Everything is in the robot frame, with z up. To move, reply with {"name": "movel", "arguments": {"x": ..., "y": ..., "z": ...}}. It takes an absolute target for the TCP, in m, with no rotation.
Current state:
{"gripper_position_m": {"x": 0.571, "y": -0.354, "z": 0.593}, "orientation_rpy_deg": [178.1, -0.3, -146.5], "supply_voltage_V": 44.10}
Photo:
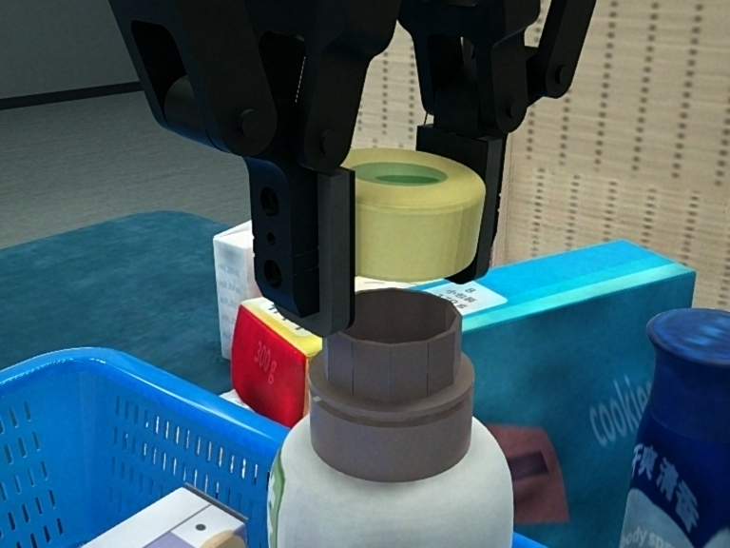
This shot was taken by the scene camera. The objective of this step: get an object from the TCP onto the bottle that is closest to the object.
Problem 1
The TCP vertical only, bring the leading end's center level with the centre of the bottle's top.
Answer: {"name": "movel", "arguments": {"x": 0.571, "y": -0.354, "z": 0.575}}

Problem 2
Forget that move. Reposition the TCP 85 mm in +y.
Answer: {"name": "movel", "arguments": {"x": 0.571, "y": -0.269, "z": 0.593}}

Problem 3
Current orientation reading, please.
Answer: [178.1, -0.3, -146.5]
